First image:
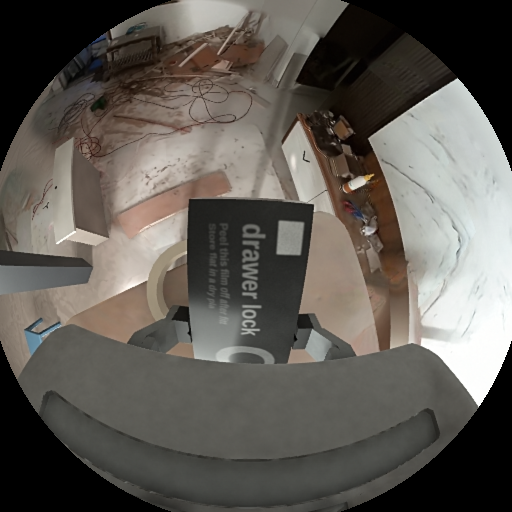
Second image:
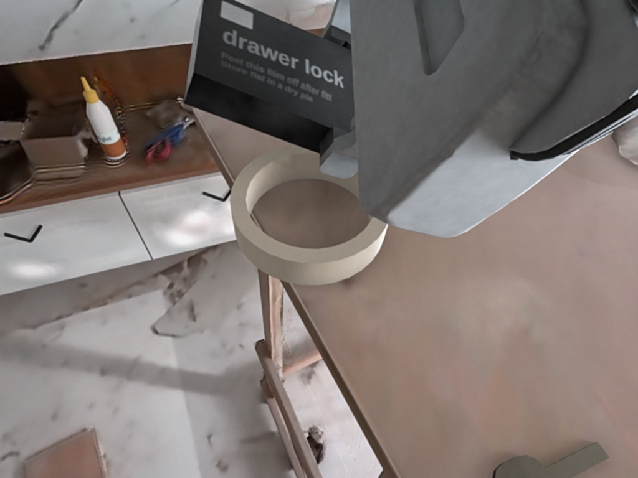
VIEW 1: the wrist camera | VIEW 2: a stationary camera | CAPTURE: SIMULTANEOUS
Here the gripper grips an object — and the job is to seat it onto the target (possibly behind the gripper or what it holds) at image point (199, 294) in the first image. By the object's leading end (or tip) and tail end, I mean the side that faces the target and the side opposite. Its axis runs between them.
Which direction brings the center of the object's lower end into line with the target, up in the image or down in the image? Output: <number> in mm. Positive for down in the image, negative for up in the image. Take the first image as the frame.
-8.7
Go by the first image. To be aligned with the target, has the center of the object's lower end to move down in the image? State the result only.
No
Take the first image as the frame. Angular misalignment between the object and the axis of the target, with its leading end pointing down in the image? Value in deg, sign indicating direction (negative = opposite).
-23.8
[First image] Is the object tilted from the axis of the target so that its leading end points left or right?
Right
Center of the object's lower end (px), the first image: [240, 314]
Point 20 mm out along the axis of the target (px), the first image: [198, 298]
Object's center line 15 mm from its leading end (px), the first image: [239, 329]
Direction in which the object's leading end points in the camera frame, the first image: [-0.03, -0.35, 0.94]
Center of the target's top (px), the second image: [311, 196]
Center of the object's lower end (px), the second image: [326, 114]
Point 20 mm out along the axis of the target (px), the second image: [312, 170]
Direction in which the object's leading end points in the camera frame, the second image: [-0.46, 0.39, 0.79]
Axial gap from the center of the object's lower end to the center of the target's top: 34.9 mm
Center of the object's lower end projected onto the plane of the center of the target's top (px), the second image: [322, 162]
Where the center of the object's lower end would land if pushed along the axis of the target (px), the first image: [233, 304]
